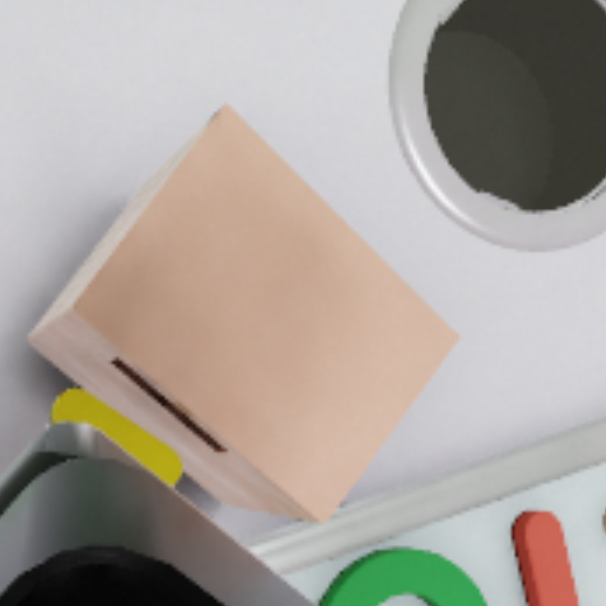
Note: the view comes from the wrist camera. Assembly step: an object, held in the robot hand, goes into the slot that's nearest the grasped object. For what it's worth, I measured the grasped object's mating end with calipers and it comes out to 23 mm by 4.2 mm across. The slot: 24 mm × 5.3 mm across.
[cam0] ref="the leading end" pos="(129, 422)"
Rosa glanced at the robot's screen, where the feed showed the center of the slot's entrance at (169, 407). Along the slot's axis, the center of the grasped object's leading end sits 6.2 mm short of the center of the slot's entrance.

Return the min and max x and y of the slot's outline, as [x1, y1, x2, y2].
[108, 357, 230, 452]

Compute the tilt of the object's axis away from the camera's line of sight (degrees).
67

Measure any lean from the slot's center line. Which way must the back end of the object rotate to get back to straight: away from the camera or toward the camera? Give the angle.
Away from the camera, 11°

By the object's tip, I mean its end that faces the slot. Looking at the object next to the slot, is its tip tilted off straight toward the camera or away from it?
Its tip is tilted off away from the camera.

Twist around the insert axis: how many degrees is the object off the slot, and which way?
7°, counterclockwise

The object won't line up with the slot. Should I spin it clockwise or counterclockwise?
Spin it 7° clockwise.

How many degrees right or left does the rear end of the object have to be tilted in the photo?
4° left.

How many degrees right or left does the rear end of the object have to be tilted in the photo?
4° left.
